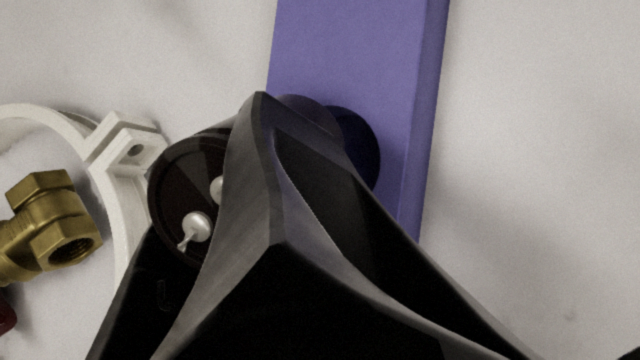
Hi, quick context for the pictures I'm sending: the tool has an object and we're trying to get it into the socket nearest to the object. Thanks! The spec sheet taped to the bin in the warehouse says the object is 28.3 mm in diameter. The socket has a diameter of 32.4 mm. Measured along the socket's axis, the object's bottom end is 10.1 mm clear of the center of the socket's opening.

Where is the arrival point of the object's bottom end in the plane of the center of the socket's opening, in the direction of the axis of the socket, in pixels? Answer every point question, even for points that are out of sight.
(311, 150)
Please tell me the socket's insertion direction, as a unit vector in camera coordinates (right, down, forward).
[0.42, 0.07, 0.91]
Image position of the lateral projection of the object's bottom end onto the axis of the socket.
(309, 158)
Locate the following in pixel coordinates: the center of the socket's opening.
(325, 162)
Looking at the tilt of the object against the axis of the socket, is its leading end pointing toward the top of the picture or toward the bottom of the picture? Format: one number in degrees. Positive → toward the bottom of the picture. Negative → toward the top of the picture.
-19
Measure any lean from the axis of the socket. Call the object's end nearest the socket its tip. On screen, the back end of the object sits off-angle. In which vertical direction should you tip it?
Up
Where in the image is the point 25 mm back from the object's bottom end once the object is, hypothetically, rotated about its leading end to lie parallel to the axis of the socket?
(244, 132)
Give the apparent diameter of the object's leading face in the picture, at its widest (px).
106
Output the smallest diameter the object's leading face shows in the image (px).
96
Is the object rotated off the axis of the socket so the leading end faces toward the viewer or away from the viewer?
away
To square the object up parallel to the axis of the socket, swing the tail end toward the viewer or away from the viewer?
away
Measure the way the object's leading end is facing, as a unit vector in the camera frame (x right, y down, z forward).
[0.29, -0.30, 0.91]
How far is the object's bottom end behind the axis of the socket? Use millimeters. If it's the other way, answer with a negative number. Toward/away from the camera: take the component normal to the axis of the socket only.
5.3
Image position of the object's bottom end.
(295, 145)
